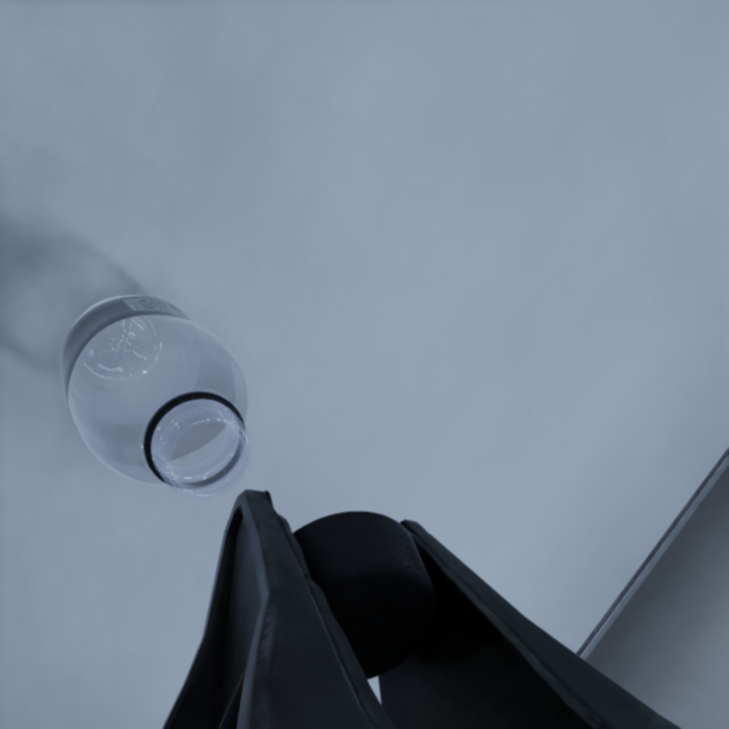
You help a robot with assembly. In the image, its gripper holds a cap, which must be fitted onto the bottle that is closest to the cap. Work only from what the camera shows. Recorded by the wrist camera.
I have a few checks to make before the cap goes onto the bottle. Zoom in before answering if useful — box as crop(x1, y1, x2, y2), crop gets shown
crop(0, 290, 430, 720)
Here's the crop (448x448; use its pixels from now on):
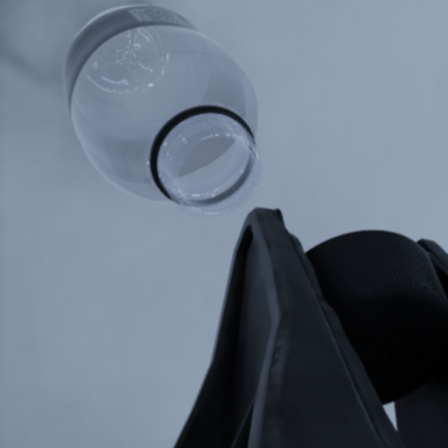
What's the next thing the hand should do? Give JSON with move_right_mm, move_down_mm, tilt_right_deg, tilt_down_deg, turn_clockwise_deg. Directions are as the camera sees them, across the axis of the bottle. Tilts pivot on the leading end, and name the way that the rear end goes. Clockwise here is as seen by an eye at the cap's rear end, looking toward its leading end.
{"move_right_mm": -4.1, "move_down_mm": 4.9, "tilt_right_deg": 13, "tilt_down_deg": -13, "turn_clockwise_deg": 0}
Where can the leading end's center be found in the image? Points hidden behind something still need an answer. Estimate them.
(355, 292)
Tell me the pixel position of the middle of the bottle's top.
(219, 175)
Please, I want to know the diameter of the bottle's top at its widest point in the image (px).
93
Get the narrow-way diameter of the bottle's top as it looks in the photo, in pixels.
79
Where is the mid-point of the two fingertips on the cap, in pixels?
(357, 217)
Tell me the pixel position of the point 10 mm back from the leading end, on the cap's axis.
(368, 336)
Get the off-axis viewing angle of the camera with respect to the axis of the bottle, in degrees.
27
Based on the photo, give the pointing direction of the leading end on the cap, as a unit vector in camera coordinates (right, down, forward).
[-0.26, -0.48, 0.84]
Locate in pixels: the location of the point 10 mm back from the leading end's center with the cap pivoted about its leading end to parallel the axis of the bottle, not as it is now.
(381, 322)
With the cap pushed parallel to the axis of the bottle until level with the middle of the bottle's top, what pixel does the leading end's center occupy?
(232, 155)
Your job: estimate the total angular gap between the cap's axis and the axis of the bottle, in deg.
19
